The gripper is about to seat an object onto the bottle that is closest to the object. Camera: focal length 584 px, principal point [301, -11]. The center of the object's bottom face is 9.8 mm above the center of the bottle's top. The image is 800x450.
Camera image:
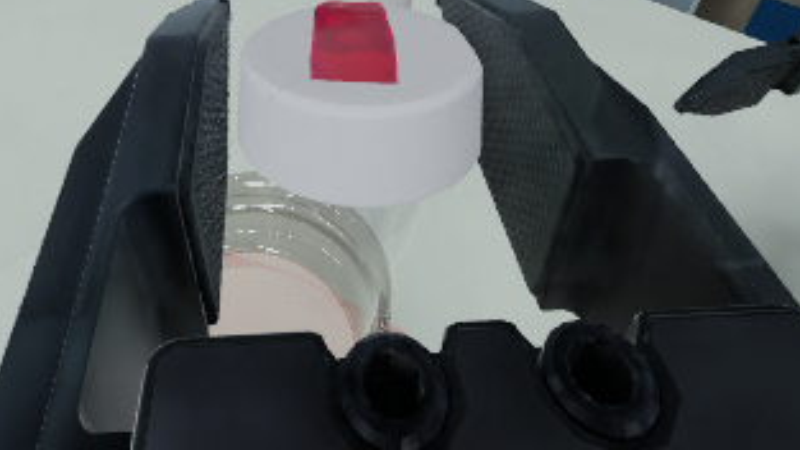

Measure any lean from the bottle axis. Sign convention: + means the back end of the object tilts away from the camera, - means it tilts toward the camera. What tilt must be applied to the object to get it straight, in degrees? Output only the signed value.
-3
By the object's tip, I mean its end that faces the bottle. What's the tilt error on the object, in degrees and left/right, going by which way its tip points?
11° right
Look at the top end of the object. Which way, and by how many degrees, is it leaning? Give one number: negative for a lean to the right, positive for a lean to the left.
+11°
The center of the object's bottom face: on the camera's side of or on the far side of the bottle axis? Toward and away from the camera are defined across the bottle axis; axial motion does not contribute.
Far side
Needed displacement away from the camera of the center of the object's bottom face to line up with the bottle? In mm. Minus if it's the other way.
-22.2
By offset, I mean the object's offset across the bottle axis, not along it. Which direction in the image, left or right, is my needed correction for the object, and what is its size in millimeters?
Left, 8.8 mm
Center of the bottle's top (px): [269, 258]
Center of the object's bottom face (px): [358, 124]
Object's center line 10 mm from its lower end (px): [358, 71]
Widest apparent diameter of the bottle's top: 254 px
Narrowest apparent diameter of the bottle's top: 214 px
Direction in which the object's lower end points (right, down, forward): [0.02, 0.93, 0.35]
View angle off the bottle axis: 40°
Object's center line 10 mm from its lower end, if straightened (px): [370, 74]
